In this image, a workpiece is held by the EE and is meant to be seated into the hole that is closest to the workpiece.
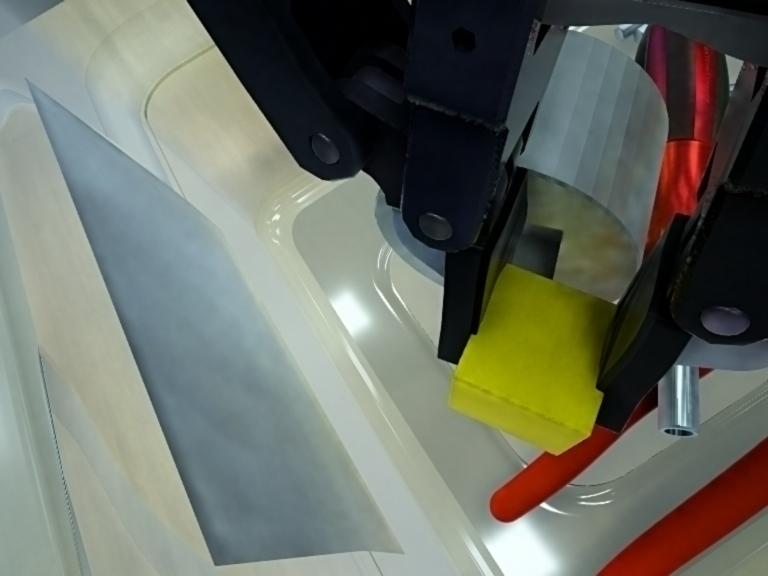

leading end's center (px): (551, 309)
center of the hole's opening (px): (496, 250)
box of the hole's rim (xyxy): [436, 204, 563, 292]
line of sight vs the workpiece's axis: 65 degrees
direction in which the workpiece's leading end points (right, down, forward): [0.43, -0.83, 0.34]
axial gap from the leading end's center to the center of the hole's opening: 10.5 mm
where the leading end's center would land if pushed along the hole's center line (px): (563, 267)
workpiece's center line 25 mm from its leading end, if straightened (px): (521, 423)

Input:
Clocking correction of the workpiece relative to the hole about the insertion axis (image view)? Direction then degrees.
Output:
CCW 7 deg

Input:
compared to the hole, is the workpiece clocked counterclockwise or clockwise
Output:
clockwise

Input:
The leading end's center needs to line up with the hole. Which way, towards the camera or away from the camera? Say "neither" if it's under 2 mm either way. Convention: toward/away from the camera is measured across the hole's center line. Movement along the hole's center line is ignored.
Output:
neither

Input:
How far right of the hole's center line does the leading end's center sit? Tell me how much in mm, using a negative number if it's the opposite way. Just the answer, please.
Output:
14.6

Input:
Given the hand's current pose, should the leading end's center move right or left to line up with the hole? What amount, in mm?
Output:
left, 14.6 mm

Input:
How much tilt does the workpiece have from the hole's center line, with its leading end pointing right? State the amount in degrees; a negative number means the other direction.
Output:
5

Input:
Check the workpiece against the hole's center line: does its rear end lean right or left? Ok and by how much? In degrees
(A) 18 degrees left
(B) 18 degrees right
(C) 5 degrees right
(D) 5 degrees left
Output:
D

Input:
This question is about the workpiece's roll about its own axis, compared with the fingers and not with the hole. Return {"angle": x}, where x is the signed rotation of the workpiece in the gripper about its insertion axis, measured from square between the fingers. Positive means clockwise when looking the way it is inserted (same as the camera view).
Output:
{"angle": 4}

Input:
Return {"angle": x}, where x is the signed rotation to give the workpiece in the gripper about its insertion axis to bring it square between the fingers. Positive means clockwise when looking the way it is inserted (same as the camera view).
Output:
{"angle": -4}

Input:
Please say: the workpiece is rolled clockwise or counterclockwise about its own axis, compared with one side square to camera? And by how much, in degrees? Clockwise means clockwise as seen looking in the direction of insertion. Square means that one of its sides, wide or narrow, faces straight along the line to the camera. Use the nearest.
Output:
clockwise, 3 degrees
